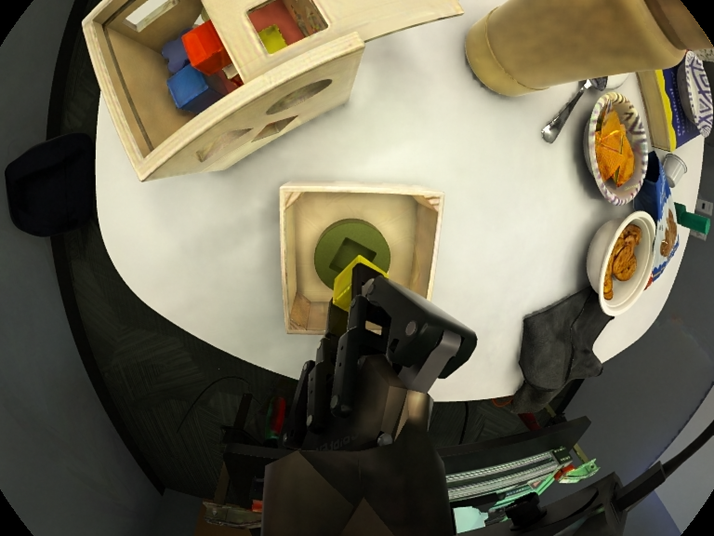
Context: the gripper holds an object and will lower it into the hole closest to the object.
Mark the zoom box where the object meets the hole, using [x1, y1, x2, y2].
[280, 190, 420, 330]
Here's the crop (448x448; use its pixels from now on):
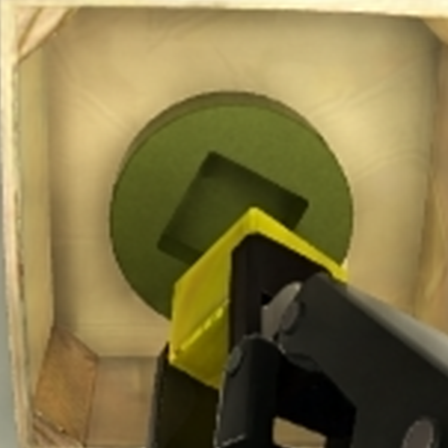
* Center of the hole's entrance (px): (232, 224)
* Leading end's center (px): (260, 278)
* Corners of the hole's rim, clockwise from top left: (210, 148), (311, 201), (253, 296), (154, 247)
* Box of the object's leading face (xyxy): [172, 203, 349, 345]
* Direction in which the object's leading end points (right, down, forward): [-0.01, -0.58, 0.82]
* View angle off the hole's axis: 20°
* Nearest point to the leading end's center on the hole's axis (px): (248, 300)
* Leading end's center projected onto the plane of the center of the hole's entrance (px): (242, 206)
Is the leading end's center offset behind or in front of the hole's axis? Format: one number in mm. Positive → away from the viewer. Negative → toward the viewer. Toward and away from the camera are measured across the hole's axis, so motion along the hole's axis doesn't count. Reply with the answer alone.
-5.0
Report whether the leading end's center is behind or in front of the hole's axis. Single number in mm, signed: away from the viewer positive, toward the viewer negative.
-5.0
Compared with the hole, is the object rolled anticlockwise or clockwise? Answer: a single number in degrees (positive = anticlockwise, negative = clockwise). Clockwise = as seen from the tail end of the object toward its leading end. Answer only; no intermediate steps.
-10
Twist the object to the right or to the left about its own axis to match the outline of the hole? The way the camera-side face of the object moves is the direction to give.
Left
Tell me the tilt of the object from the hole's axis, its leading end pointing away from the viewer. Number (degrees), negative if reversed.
-13
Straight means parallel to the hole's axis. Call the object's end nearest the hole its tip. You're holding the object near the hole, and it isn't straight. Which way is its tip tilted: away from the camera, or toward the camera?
toward
